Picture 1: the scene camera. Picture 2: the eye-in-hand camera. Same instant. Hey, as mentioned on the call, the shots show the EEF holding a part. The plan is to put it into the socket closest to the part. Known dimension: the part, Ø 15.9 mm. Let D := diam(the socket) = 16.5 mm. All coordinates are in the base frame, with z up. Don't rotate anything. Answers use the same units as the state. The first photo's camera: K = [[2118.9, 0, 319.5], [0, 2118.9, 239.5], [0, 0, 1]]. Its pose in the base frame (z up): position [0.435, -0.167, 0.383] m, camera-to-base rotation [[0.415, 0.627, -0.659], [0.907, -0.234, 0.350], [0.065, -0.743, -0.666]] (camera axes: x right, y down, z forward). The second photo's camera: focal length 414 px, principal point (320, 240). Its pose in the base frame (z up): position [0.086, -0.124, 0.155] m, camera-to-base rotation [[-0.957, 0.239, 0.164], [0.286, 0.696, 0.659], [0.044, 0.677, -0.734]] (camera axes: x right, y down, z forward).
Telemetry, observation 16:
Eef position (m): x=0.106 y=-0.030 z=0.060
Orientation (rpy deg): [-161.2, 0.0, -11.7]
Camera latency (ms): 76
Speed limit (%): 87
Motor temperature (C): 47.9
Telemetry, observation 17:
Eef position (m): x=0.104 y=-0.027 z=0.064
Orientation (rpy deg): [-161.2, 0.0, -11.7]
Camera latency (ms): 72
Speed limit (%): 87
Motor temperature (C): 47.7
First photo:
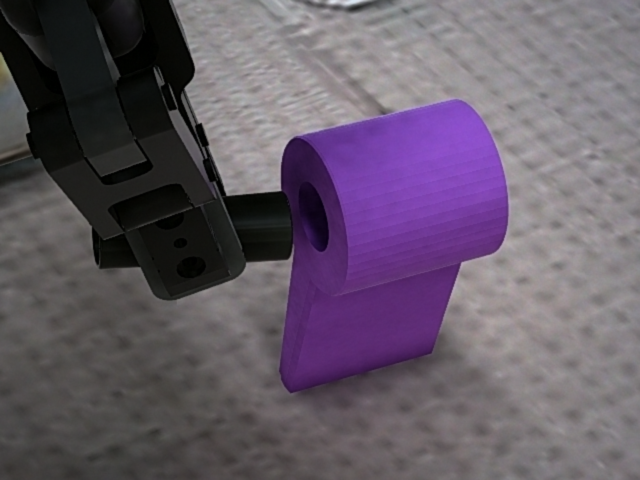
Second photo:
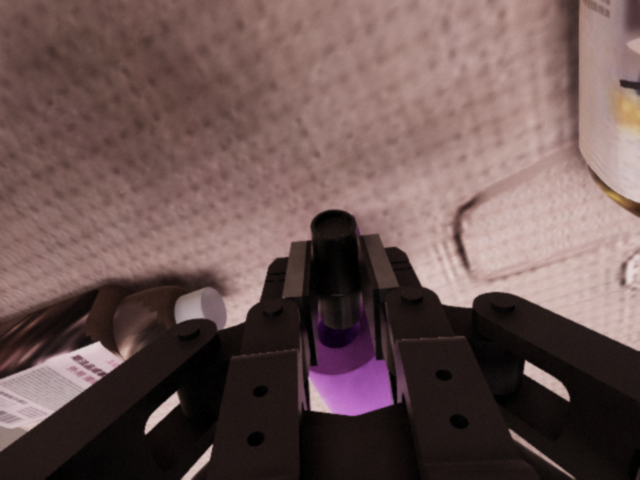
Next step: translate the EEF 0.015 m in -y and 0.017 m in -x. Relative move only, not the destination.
x=-0.017 y=-0.015 z=0.000

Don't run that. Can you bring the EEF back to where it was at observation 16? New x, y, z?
x=0.106 y=-0.030 z=0.060
